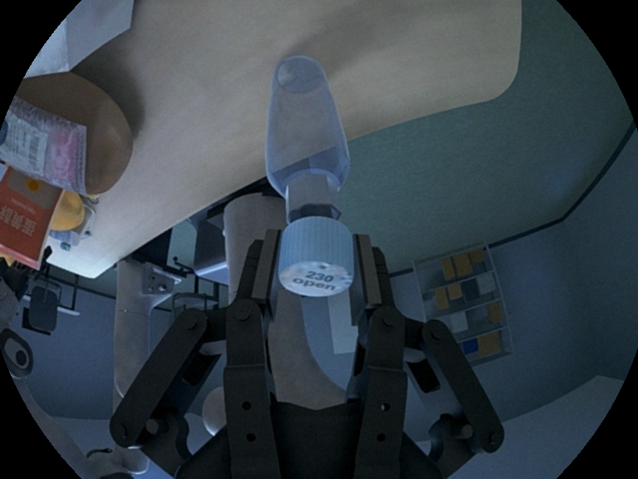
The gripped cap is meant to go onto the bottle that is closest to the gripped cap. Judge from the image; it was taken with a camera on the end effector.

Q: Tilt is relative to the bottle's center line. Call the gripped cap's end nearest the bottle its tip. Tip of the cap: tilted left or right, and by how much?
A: Right by 6.5°
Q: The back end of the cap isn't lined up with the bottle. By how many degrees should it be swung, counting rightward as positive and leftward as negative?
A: +6.5°
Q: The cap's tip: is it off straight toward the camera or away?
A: Away, by 13.9°.
